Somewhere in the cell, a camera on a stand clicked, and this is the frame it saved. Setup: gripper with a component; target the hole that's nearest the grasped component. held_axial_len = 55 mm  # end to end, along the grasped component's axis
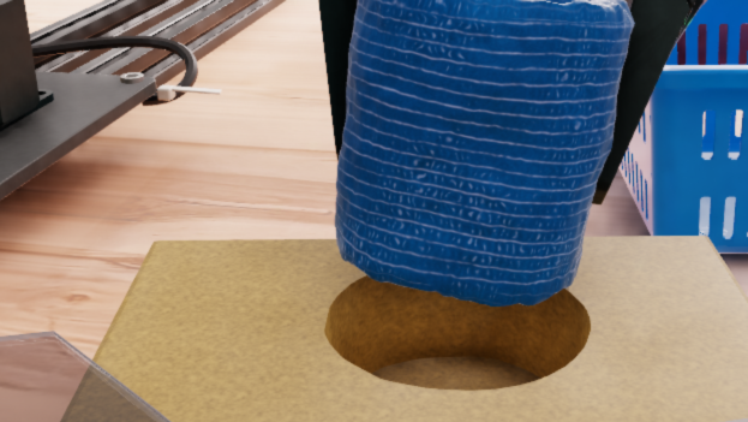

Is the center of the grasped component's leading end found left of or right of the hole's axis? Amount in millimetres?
left, 0.3 mm

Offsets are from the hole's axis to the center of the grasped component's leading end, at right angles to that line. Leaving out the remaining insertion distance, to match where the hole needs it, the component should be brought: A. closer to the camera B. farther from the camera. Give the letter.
A

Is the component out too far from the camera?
Yes

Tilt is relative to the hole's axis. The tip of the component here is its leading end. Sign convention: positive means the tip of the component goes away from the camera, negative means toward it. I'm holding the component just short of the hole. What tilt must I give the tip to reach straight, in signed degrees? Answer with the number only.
6

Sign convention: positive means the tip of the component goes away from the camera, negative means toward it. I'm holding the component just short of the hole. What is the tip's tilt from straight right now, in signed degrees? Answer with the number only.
-6

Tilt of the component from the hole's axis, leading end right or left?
left

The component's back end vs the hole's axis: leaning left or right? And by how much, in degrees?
right, 7 degrees
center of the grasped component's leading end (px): (454,260)
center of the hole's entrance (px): (455,316)
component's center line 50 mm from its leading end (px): (492,4)
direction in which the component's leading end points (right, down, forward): [-0.11, 0.94, 0.32]
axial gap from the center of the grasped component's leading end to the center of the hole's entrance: 9.2 mm
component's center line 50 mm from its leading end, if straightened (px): (457,7)
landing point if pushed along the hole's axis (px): (454,301)
